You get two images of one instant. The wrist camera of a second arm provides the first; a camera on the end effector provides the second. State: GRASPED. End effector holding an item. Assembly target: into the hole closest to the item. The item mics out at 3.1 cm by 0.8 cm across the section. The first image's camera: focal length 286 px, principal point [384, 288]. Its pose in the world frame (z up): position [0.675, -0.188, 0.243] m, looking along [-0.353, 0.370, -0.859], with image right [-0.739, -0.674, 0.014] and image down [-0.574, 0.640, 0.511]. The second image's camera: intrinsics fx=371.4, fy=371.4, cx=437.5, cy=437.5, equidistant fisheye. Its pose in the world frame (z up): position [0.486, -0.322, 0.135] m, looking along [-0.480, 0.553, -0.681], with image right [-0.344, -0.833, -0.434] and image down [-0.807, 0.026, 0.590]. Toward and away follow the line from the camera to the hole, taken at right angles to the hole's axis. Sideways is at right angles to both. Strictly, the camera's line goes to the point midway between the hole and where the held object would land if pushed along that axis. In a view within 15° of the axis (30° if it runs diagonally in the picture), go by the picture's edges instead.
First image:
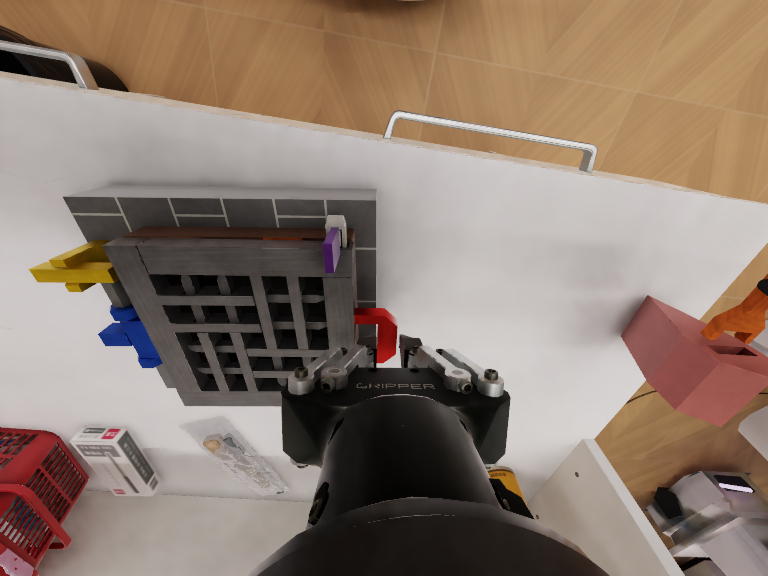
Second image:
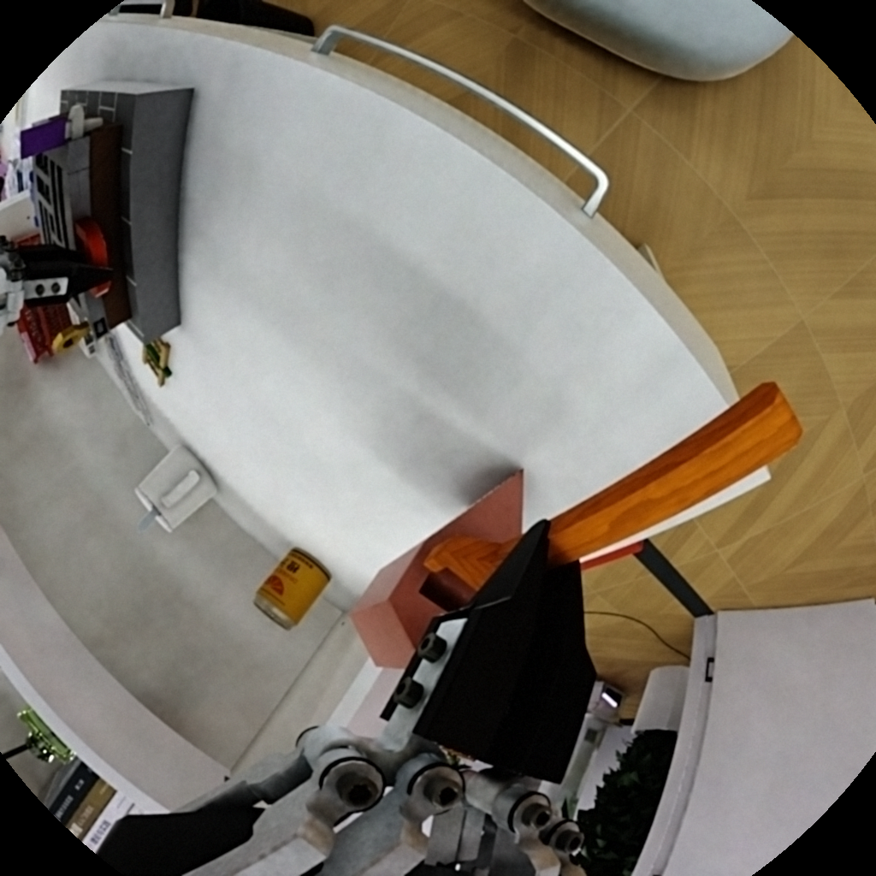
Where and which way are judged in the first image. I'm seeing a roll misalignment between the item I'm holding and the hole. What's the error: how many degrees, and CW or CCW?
3.9° CW
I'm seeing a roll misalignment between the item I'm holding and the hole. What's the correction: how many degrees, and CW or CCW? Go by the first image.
3.9° CCW
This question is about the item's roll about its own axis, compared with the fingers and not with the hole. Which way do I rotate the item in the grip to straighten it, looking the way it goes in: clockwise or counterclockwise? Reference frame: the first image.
counterclockwise
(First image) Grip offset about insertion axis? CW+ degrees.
+5.0°
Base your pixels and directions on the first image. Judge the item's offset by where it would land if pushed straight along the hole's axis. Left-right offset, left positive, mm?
7 mm
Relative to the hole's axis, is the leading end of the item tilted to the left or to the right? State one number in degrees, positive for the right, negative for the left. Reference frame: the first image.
-0.7
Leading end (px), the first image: [723, 338]
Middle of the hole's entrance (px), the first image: [731, 350]
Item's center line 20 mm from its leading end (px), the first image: [743, 317]
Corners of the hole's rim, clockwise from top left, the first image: [705, 344], [744, 347], [758, 356], [718, 353]
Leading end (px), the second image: [460, 582]
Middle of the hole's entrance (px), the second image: [459, 605]
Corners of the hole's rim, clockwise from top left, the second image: [431, 570], [497, 616], [487, 637], [418, 592]
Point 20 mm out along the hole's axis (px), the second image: [490, 596]
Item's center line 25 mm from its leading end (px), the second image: [501, 566]
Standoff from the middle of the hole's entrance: 8 mm
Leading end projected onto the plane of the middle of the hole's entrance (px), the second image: [450, 586]
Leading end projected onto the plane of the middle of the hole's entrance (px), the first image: [717, 345]
